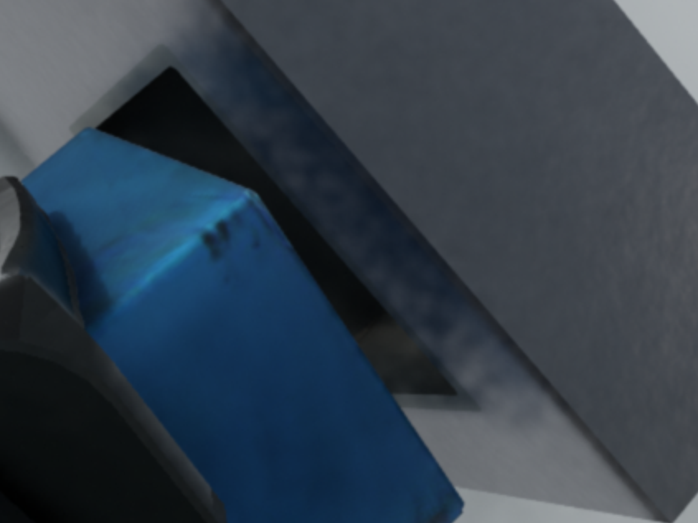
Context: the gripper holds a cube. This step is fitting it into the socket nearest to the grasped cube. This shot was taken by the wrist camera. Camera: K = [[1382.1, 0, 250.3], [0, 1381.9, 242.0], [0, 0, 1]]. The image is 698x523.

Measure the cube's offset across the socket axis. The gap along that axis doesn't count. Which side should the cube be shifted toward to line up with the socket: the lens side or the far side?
the far side
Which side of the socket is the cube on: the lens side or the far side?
the lens side
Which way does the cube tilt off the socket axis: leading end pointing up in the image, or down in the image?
down
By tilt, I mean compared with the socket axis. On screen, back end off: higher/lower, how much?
Higher, 3°
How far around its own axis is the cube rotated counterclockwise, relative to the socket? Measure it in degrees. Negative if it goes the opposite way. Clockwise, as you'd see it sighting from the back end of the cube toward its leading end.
-19
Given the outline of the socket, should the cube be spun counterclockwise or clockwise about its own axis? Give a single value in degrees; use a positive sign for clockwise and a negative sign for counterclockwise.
-19
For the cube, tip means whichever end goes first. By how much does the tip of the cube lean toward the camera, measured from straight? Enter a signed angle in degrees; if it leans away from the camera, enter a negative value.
4°
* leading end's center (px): (268, 303)
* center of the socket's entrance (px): (250, 252)
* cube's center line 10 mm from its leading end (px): (208, 356)
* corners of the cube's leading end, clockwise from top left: (87, 121), (255, 187), (473, 510), (276, 383)
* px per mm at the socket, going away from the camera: 2.2
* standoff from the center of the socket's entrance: 6 mm
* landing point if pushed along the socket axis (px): (298, 273)
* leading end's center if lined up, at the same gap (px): (221, 281)
